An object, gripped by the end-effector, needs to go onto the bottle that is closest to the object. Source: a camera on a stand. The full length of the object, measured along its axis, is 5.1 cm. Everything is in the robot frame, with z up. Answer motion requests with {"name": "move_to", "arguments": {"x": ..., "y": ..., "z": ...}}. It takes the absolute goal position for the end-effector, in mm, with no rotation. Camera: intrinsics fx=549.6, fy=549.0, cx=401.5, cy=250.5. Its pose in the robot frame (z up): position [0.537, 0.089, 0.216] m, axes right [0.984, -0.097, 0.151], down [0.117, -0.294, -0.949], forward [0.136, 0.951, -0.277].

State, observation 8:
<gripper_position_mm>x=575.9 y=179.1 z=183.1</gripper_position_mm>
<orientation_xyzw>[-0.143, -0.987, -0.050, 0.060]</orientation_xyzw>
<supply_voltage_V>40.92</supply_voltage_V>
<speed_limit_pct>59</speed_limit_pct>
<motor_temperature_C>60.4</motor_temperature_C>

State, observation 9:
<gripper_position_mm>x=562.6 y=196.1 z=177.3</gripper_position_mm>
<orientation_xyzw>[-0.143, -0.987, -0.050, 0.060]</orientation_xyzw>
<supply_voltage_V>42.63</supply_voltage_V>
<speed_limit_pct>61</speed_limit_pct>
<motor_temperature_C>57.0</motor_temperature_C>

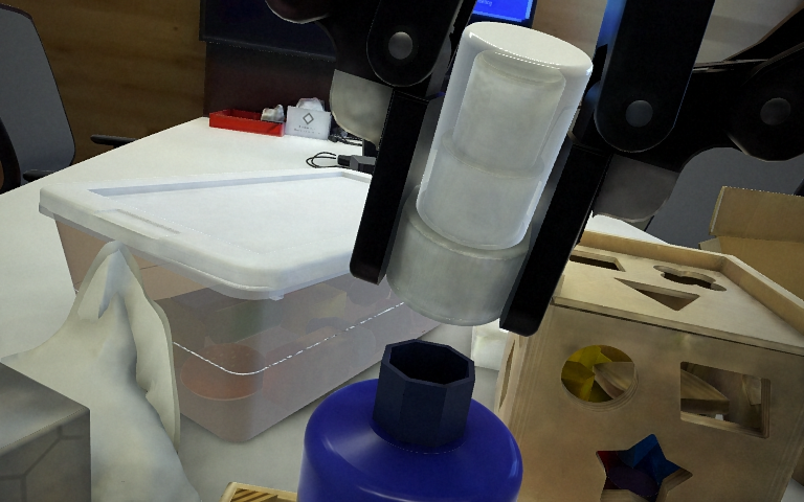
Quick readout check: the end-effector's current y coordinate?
196.1 mm
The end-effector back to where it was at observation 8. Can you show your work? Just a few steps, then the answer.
Now at x=562.6 y=196.1 z=177.3
Move by x=13.3 y=-17.0 z=5.8
x: 562.6 + 13.3 = 575.9
y: 196.1 - 17.0 = 179.1
z: 177.3 + 5.8 = 183.1
Final answer: {"name": "move_to", "arguments": {"x": 575.9, "y": 179.1, "z": 183.1}}
